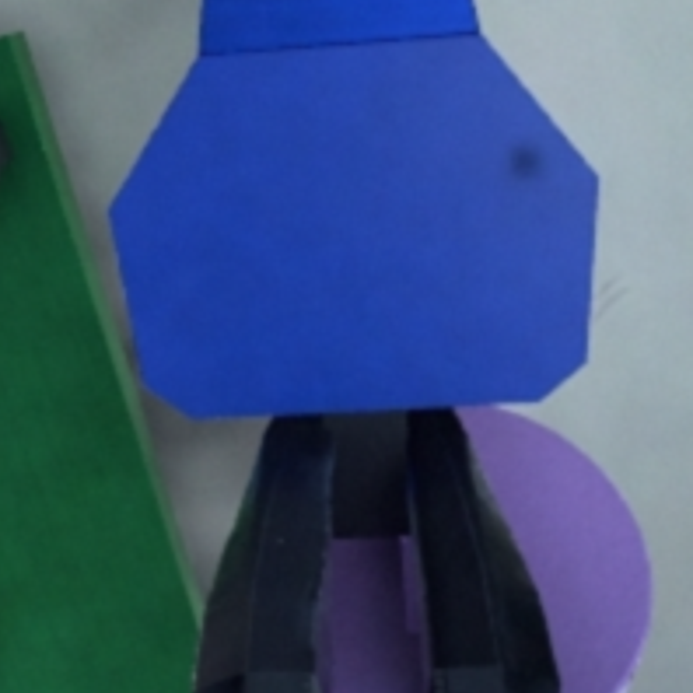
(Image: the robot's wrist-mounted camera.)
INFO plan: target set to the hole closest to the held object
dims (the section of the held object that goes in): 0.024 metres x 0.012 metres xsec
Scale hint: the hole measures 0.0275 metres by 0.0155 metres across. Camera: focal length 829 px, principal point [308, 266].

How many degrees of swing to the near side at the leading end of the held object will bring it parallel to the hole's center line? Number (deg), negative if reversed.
-16
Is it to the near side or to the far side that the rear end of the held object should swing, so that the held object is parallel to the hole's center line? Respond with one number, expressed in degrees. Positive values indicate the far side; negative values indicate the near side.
-16
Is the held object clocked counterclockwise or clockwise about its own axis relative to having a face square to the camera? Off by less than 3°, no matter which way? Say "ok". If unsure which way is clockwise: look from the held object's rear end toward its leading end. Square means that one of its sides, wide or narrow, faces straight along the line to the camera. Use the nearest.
ok
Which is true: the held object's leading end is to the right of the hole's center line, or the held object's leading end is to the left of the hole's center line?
Left
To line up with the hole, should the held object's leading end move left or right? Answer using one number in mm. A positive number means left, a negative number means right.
-12.7
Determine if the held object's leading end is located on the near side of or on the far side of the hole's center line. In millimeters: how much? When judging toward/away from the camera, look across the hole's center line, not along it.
6.8 mm to the far side
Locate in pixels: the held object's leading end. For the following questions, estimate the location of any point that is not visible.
[370, 486]
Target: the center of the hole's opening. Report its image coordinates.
[449, 547]
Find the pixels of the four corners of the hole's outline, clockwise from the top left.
[396, 476], [485, 473], [512, 629], [407, 632]
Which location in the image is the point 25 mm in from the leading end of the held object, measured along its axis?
[361, 356]
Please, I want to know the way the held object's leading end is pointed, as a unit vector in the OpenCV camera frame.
[0.09, 0.90, 0.43]
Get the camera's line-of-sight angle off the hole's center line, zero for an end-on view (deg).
30
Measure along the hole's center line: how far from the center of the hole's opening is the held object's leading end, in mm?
6.8 mm
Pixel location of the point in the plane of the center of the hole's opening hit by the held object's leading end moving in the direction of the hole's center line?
[371, 509]
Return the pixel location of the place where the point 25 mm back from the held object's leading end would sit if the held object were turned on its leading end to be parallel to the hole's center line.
[362, 387]
